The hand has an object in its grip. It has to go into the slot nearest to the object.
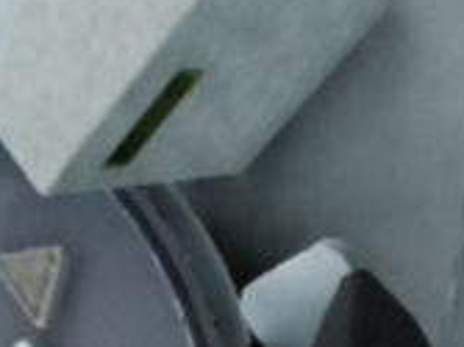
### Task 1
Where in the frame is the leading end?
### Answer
(285, 263)
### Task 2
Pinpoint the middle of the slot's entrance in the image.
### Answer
(151, 120)
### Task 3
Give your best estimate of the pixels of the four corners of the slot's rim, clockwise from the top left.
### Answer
(177, 72), (200, 75), (128, 162), (103, 164)
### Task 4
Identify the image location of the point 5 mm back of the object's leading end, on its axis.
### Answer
(302, 290)
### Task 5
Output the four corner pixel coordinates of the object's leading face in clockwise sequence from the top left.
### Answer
(233, 294), (248, 283), (337, 230), (325, 239)
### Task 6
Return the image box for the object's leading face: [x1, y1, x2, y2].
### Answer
[233, 230, 337, 294]
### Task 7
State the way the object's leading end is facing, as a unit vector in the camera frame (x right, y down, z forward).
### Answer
[-0.53, -0.83, 0.16]
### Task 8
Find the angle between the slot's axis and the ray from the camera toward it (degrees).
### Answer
67
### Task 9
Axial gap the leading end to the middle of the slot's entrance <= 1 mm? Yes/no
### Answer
No
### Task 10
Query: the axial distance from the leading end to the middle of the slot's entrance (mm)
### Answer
34
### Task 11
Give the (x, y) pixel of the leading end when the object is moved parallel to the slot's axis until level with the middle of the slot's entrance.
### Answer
(147, 109)
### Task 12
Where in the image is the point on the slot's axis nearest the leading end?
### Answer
(284, 269)
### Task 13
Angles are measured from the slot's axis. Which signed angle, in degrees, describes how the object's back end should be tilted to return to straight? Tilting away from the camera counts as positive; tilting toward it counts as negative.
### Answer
-11°
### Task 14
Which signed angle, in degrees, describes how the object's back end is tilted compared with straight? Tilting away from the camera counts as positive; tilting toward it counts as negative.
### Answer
+11°
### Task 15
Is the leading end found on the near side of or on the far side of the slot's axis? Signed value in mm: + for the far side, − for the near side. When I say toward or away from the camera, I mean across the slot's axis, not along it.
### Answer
-5
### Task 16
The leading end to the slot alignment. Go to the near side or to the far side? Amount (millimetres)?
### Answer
5 mm to the far side
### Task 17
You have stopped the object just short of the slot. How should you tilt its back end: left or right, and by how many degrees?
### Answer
Right, 11°
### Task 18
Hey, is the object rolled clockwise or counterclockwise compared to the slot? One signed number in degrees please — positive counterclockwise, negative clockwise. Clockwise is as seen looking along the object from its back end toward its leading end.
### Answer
1
